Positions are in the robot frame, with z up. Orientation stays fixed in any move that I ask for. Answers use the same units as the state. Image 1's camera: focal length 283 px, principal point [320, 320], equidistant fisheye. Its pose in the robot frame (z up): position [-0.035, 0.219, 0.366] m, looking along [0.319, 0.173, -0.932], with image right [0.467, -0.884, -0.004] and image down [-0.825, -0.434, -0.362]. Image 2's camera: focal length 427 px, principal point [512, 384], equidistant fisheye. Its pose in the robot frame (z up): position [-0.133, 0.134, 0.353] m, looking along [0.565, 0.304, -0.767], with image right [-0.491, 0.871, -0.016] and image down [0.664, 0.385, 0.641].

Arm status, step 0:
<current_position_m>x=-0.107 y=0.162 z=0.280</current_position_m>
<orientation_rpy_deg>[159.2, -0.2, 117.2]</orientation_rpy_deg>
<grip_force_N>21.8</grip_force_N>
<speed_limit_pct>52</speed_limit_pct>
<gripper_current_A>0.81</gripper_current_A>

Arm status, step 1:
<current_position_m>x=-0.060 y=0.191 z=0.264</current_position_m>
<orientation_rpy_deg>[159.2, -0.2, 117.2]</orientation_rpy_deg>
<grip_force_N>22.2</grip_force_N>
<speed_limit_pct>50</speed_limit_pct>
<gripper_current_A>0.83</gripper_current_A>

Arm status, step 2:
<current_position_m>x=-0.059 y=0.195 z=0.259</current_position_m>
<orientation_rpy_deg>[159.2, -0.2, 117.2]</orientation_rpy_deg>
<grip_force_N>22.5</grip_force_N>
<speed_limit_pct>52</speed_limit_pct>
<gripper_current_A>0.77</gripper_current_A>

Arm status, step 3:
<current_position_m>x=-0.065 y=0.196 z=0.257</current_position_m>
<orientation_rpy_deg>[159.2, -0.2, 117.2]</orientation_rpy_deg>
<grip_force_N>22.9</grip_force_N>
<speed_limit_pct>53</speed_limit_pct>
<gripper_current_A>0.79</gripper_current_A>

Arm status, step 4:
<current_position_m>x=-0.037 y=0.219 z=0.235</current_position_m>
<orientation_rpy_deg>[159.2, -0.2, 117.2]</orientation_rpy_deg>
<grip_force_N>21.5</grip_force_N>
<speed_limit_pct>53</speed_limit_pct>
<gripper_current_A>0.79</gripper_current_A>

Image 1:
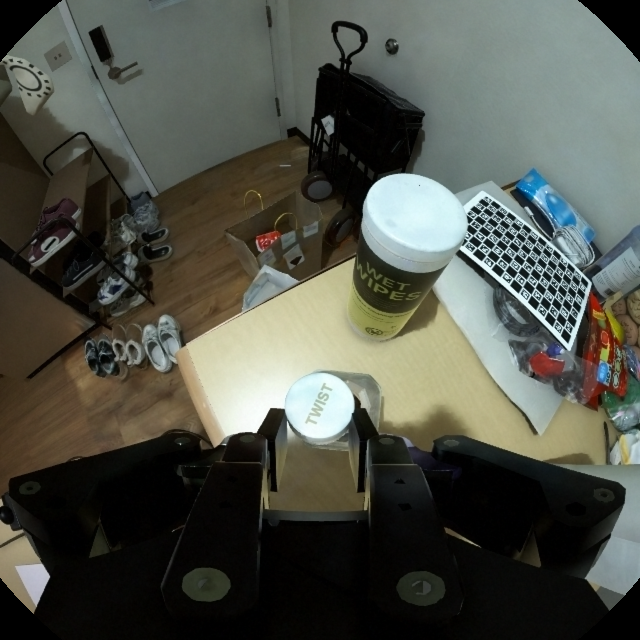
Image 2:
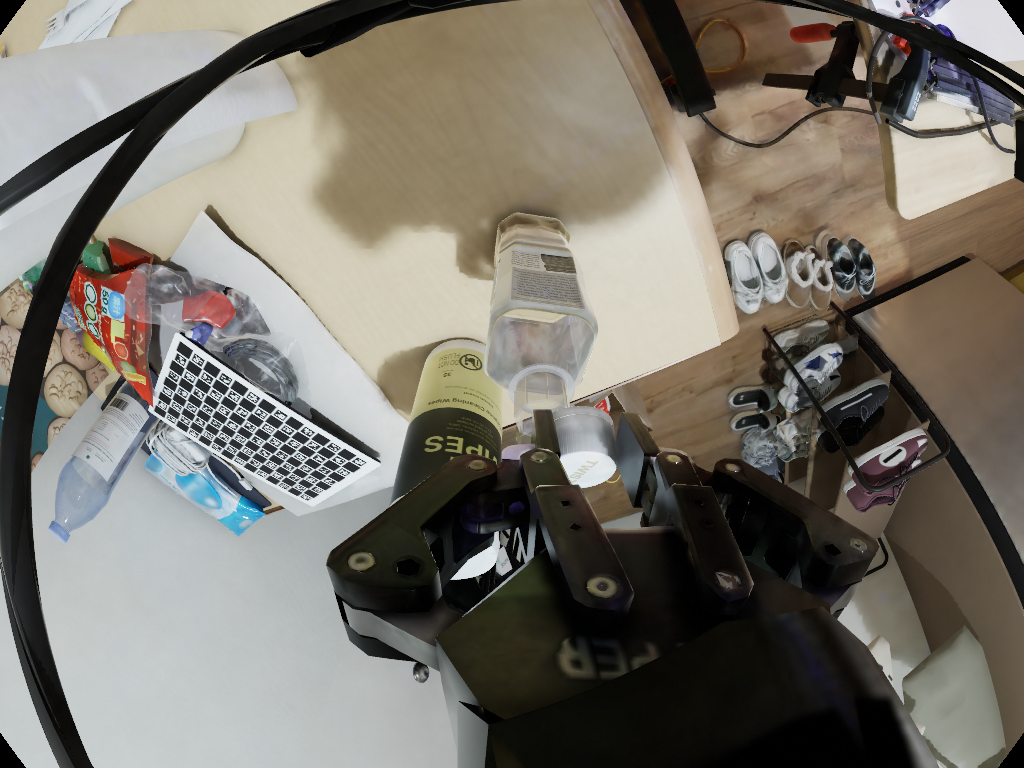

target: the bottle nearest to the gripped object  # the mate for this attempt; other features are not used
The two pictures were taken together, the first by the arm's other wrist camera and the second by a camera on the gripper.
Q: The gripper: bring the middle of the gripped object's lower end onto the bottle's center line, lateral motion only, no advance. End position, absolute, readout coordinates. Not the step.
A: x=-0.026 y=0.209 z=0.235
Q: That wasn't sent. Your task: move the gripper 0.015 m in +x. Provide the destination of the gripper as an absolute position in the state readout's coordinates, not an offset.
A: x=-0.022 y=0.219 z=0.235
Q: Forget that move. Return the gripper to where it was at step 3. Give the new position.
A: x=-0.065 y=0.196 z=0.257
